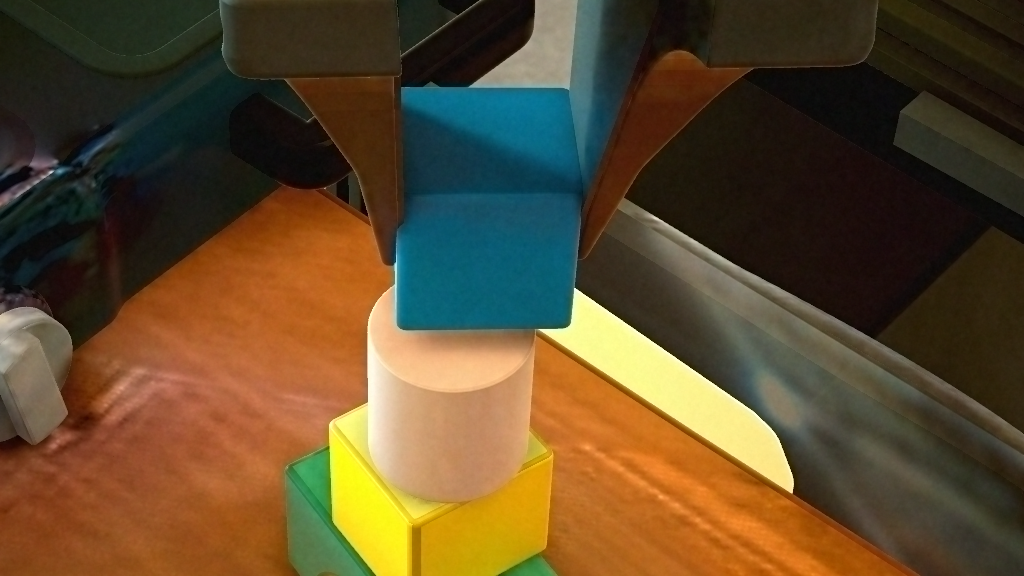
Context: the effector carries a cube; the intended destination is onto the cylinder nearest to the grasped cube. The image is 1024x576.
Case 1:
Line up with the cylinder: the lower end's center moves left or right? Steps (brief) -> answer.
Lower end at (480, 273), cylinder at (451, 327)
Gap along the axis ≈ 5.5 mm
Pushed straight on, it lands at (479, 296)
Its miss has a component of 25.8 px right
Scale that way ≈ 5.86 px/mm
Offset = 25.8 / 5.86 = 4.4 mm
=> left
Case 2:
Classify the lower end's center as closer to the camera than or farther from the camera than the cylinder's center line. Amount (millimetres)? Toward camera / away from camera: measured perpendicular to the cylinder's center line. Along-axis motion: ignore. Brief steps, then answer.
Lower end at (480, 273), cylinder at (451, 327)
Gap along the axis ≈ 5.5 mm
Pushed straight on, it lands at (479, 296)
Its miss has a component of 32.4 px farther from the camera
Scale that way ≈ 4.25 px/mm
Offset = 32.4 / 4.25 = 7.6 mm
=> 7.6 mm farther
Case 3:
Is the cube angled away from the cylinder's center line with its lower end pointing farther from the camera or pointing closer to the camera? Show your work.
Lower end at (480, 273)
20 mm back along its center line: (483, 181)
If it were straight, that would be at (483, 188)
The difference has a component of 7.2 px farther from the camera
At about 4.18 px/mm, that's 7.2 / 4.18 = 1.7 mm
Its top leans asin(1.7 / 20) = 5° that way, so its lower end points closer to the camera
=> closer
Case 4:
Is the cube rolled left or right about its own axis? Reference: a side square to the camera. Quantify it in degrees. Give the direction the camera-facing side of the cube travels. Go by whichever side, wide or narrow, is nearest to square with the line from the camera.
4° right
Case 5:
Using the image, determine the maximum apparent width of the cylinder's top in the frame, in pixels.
168
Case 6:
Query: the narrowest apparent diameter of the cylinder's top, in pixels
122
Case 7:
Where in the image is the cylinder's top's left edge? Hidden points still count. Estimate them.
(367, 324)
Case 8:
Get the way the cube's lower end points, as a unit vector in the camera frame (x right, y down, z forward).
[-0.04, 0.75, 0.65]
